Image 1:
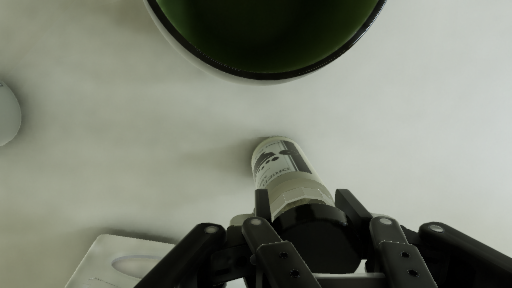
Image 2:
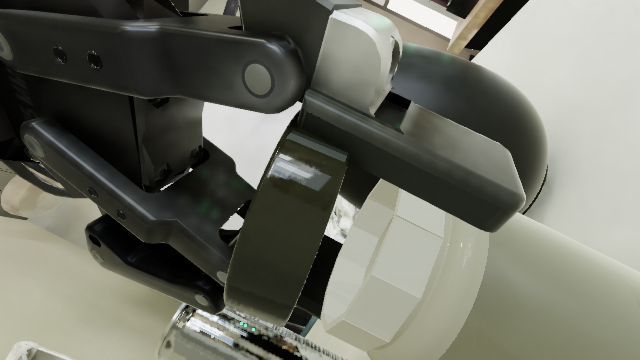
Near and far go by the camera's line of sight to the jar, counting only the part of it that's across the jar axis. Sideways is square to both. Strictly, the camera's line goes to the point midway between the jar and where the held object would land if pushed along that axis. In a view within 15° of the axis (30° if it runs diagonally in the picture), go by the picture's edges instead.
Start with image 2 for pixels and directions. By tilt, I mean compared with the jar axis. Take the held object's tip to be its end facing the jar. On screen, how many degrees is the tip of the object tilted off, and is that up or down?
6°, up
